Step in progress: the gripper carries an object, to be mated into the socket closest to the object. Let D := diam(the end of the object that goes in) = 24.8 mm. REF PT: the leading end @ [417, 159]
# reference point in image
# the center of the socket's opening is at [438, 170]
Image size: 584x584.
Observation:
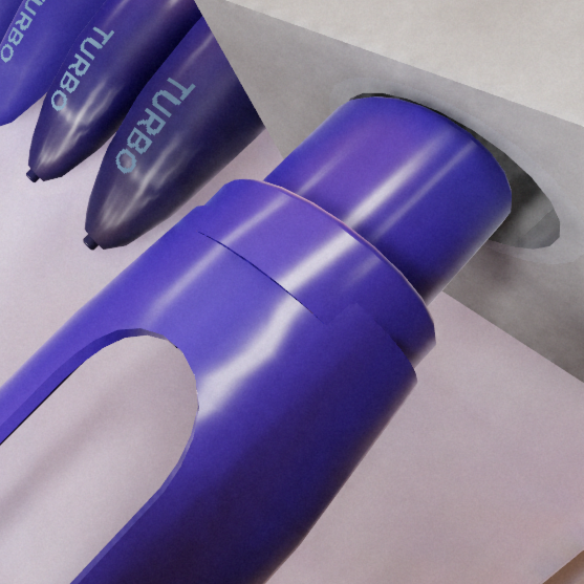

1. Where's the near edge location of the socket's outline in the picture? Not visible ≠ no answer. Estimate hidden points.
[479, 134]

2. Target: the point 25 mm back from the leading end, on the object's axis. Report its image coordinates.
[291, 292]

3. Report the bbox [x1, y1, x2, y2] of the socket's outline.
[344, 93, 560, 249]

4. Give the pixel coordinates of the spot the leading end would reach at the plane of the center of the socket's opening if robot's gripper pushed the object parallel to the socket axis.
[429, 147]

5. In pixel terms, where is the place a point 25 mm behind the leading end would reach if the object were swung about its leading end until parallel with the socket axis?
[282, 289]

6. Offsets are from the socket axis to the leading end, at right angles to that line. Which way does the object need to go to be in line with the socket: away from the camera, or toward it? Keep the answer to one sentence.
It needs to go away from the camera.

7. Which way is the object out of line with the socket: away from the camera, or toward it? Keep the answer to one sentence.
It is out of line toward the camera.

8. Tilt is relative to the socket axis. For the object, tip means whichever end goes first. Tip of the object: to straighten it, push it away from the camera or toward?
Toward

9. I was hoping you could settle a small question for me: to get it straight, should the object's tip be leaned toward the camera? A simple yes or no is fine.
Yes
